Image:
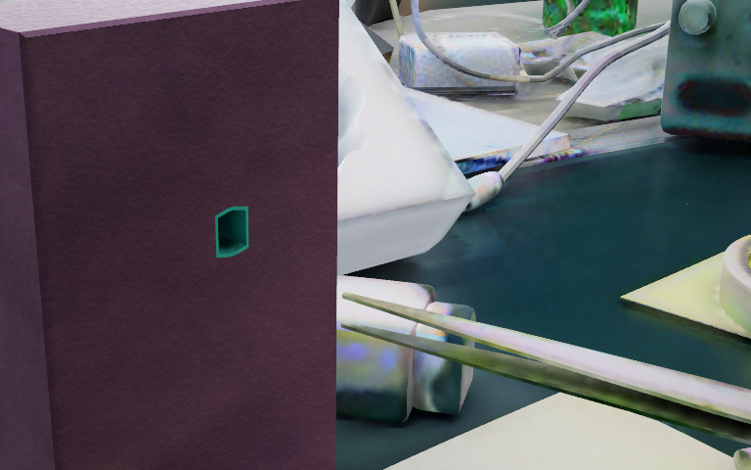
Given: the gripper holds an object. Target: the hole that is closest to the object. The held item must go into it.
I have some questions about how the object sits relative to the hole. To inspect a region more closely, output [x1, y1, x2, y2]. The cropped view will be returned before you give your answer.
[60, 10, 490, 440]
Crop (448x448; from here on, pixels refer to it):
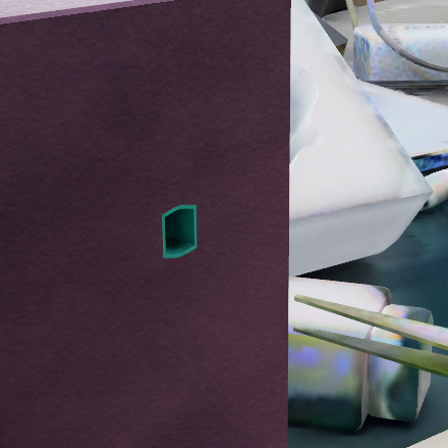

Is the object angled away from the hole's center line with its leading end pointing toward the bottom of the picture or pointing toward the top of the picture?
Down

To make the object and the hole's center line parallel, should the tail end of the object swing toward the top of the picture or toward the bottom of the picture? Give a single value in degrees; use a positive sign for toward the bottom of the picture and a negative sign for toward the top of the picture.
6.0

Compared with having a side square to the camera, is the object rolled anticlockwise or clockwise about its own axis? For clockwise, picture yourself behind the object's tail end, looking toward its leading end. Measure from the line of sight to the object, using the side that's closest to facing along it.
Anticlockwise

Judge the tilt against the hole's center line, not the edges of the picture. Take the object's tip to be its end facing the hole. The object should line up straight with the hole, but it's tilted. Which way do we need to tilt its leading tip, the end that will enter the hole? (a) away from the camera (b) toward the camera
a

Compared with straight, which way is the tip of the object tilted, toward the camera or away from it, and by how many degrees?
Toward the camera, 14.3°

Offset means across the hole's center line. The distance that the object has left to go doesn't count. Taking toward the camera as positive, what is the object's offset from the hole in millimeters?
-6.1 mm

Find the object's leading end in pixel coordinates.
(294, 312)

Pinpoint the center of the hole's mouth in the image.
(179, 231)

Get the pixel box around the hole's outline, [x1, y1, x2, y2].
[164, 208, 194, 254]

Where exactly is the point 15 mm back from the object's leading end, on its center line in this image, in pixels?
(378, 334)

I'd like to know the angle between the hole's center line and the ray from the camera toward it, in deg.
43.9

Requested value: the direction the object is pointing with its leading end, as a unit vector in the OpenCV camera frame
[-0.89, -0.20, 0.42]

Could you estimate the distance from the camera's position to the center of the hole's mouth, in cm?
21.3 cm

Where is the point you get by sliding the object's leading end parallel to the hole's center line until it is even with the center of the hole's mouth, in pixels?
(191, 271)

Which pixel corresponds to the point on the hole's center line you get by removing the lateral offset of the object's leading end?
(284, 269)

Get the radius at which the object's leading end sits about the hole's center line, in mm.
8.4

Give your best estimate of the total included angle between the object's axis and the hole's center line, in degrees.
15.5
